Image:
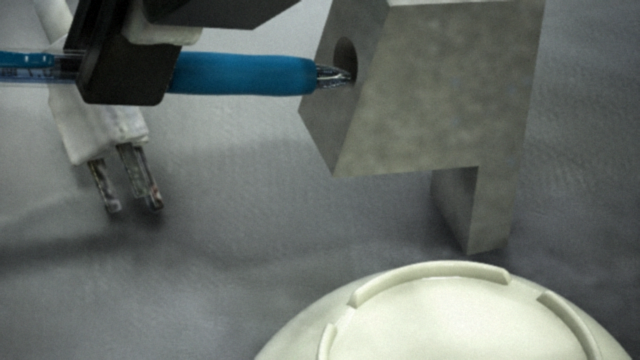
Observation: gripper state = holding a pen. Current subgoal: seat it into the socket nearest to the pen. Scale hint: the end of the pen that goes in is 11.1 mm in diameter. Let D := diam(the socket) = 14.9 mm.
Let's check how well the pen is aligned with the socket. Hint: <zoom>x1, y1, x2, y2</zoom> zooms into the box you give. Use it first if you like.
<zoom>220, 0, 420, 200</zoom>
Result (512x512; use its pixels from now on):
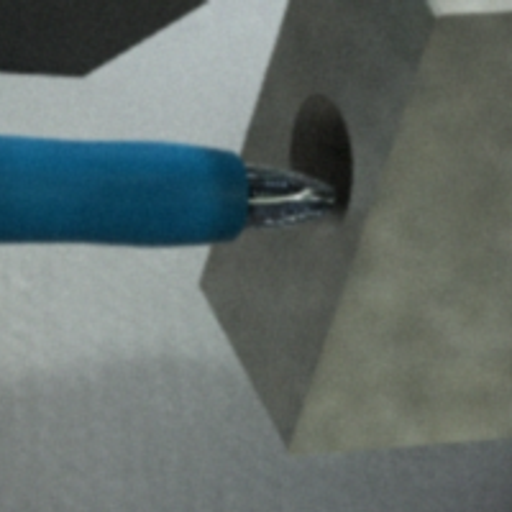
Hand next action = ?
Swing the pen's rear end 5° toward the bottom of the picture and 3° to the far side, pivoting on its leading end. Shift the pen 4 mm toward the top of the picture and 5 mm to the far side. Then slide it straight in.
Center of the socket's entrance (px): (321, 164)
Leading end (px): (329, 200)
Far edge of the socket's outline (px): (290, 166)
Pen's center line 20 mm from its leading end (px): (162, 194)
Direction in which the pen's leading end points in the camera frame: [0.88, 0.00, 0.48]
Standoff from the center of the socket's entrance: 2 mm
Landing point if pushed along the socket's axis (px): (342, 199)
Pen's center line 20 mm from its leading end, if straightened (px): (158, 210)
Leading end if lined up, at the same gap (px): (308, 164)
